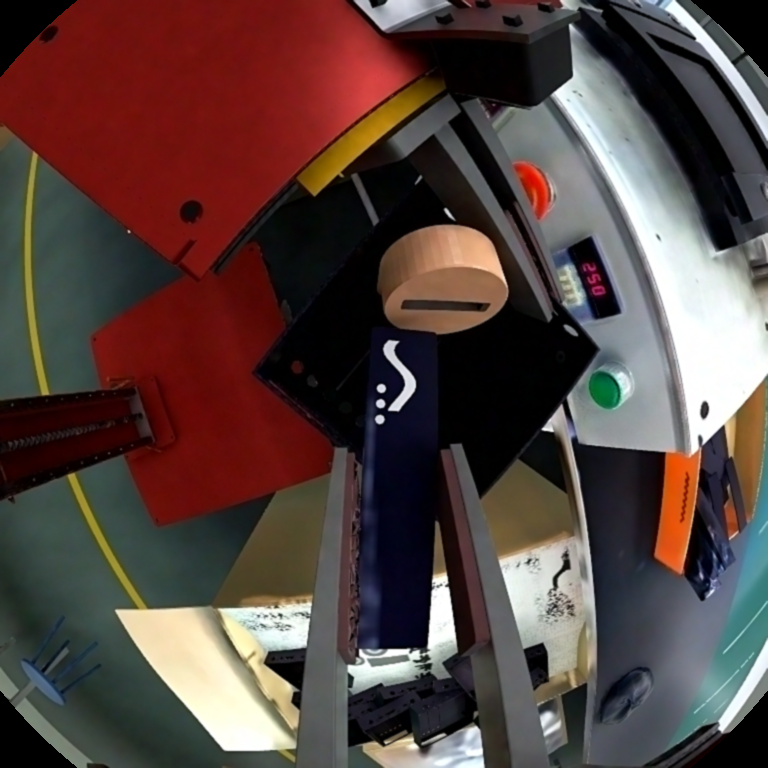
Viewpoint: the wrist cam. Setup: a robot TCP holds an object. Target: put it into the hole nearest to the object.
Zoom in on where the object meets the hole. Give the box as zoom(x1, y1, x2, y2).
zoom(250, 190, 620, 560)
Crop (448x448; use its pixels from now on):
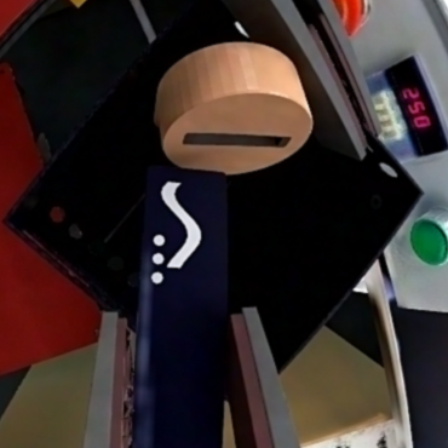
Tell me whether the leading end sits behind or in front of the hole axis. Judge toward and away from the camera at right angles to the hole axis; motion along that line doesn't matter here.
behind
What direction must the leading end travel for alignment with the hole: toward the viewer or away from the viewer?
toward
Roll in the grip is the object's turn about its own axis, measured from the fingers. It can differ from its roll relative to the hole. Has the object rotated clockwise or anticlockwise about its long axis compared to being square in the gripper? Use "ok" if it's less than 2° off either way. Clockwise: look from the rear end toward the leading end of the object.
clockwise
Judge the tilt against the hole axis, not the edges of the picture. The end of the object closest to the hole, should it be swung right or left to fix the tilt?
It should be swung left.
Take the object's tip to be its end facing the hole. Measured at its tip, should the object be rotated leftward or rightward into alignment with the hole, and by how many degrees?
Leftward, 7°
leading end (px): (186, 169)
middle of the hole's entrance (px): (238, 140)
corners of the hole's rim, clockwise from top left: (195, 133), (283, 137), (277, 146), (191, 143)
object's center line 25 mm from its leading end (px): (184, 254)
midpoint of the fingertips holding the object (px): (179, 341)
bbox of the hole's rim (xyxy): [191, 133, 283, 146]
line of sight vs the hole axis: 59°
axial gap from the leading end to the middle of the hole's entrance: 5.0 mm
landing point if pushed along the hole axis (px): (184, 154)
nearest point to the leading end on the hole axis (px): (241, 155)
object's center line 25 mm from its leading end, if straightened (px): (197, 253)
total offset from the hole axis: 16.1 mm
